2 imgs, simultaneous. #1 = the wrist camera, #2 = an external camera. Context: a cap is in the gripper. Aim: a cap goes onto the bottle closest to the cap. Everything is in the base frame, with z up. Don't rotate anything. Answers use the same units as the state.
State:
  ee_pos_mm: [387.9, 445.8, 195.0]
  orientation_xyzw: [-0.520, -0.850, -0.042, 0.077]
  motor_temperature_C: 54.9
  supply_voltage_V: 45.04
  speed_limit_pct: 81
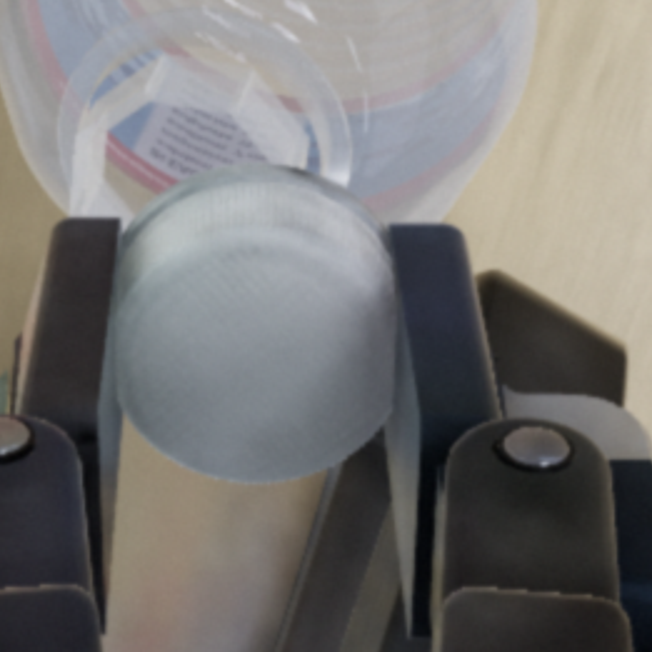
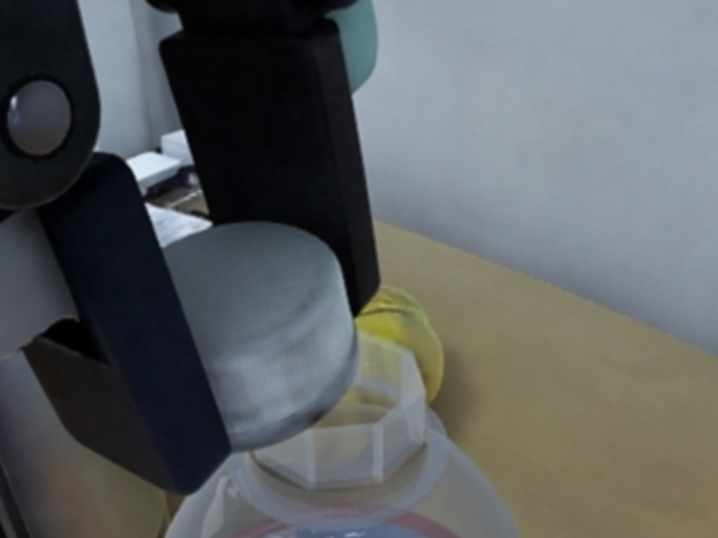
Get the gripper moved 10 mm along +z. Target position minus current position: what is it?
[0.0, 0.0, 10.0]

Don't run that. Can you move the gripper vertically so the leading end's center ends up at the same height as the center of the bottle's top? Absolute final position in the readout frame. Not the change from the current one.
[387.9, 445.8, 190.6]
